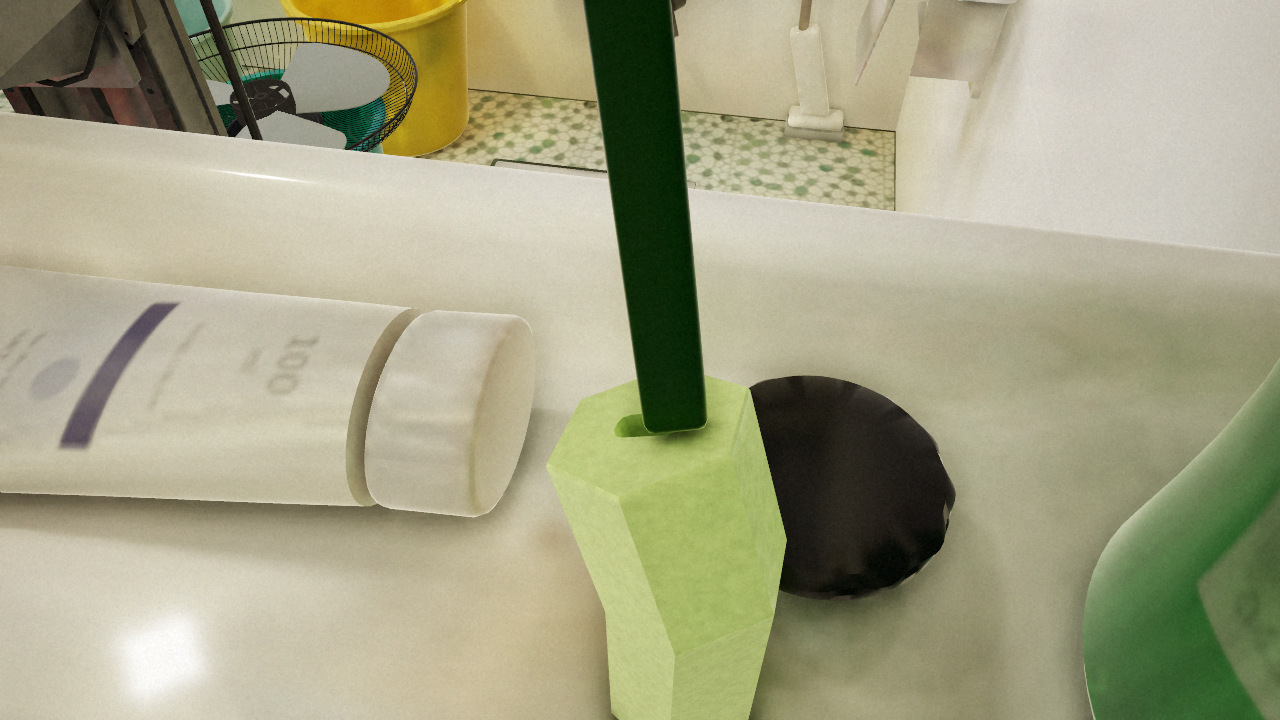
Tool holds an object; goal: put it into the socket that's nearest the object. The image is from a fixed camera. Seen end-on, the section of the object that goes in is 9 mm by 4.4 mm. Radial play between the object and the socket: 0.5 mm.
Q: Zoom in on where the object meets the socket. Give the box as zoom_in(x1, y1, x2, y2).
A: zoom_in(520, 250, 780, 510)
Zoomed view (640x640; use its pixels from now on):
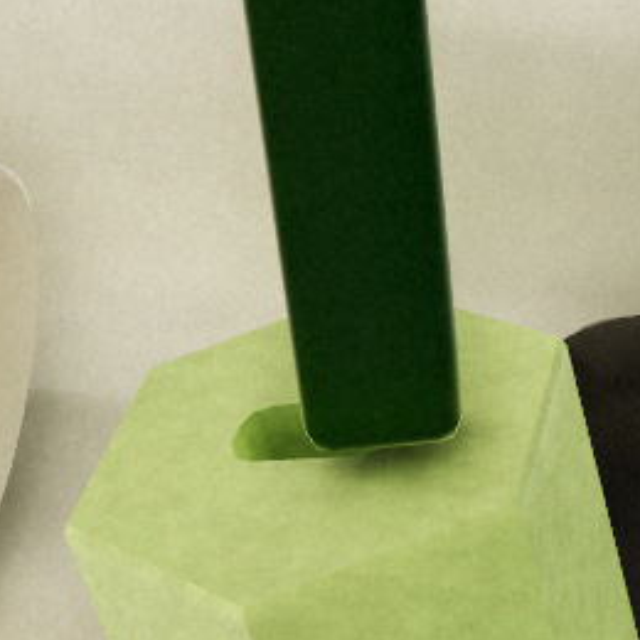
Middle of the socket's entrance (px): [315, 429]
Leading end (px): [384, 433]
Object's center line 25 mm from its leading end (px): [339, 40]
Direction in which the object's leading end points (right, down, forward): [0.11, 0.83, 0.55]
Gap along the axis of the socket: 0.9 mm
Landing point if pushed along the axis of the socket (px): [388, 445]
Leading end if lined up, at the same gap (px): [311, 418]

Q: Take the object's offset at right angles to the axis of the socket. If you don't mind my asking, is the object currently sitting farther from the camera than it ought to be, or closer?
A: closer

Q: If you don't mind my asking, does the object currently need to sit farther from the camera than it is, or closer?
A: farther

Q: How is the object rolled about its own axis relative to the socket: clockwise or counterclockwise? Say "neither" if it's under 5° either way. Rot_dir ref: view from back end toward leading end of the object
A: Counterclockwise

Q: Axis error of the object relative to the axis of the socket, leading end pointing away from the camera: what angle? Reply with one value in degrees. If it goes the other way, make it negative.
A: 5

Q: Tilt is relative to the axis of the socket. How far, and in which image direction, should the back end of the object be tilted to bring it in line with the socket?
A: 8° to the left

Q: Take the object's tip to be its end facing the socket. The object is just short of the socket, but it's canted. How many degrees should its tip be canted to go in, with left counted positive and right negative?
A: -8°
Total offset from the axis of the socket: 5.3 mm
